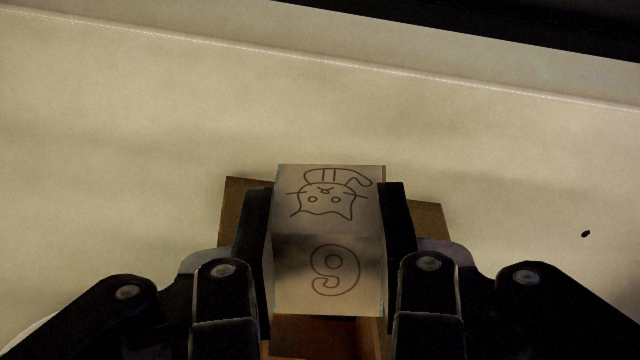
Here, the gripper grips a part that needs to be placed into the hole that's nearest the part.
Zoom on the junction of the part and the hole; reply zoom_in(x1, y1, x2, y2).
zoom_in(200, 90, 470, 360)
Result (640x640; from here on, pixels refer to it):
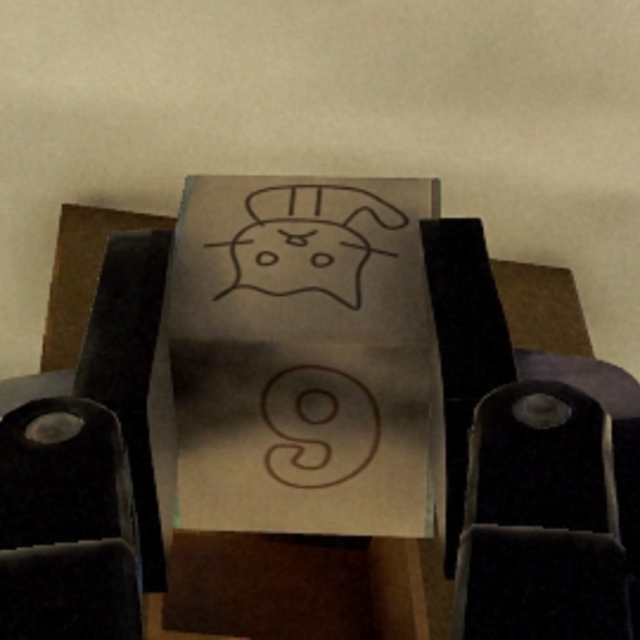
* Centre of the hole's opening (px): [286, 542]
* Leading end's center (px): [310, 444]
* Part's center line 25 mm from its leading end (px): [305, 283]
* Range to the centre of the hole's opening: 21.3 cm
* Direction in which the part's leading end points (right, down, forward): [0.03, 0.80, 0.60]
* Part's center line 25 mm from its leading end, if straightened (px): [355, 287]
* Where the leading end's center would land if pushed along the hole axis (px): [282, 541]
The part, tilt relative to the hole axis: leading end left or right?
Right
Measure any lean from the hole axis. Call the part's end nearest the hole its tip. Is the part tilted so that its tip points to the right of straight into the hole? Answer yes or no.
yes
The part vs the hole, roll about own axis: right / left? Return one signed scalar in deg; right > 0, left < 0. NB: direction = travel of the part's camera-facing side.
-6
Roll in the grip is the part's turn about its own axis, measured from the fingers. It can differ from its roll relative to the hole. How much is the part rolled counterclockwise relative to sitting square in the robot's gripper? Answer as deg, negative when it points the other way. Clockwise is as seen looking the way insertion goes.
-5
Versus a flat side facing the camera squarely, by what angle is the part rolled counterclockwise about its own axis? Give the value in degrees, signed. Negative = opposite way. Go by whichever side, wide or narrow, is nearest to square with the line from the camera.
-5
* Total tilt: 13°
